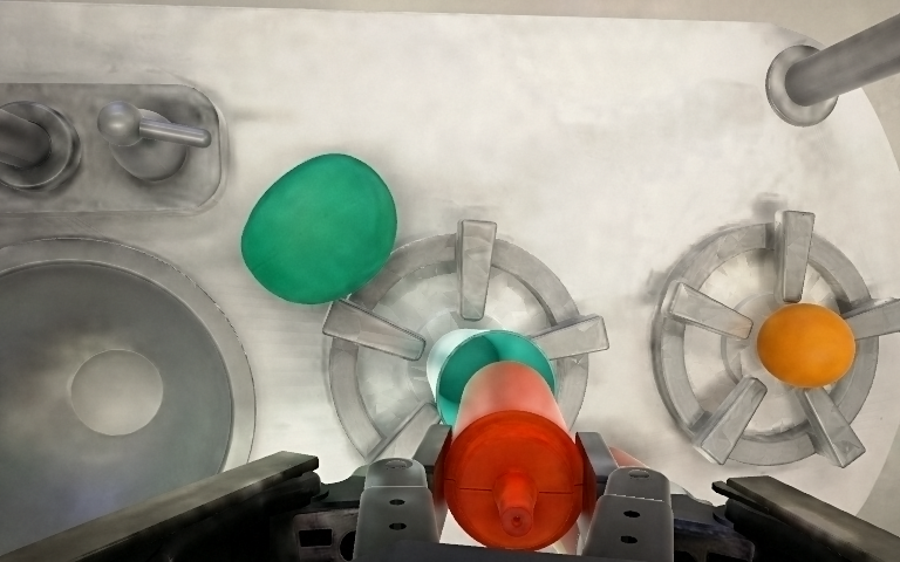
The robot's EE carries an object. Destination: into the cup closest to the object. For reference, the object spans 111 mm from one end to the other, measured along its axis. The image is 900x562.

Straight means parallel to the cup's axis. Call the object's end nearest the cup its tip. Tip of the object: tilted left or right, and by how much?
Right by 13.5°
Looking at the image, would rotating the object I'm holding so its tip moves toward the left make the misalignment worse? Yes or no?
No
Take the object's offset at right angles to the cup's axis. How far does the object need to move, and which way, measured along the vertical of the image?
3.6 mm toward the top
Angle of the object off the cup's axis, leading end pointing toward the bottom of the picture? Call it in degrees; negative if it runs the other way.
-0.5
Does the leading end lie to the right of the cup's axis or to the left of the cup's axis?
Right
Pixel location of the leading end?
(507, 406)
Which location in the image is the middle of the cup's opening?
(497, 392)
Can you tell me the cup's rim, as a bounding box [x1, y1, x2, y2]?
[438, 333, 554, 451]
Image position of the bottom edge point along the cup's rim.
(497, 451)
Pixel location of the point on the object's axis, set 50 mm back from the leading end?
(510, 443)
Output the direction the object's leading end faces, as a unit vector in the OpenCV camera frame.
[0.07, -0.02, 1.00]
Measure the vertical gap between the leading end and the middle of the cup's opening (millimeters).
10.3 mm
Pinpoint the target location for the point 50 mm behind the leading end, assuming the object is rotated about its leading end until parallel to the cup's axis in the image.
(550, 441)
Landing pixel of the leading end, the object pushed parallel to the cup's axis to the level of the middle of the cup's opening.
(500, 401)
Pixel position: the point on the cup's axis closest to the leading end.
(504, 397)
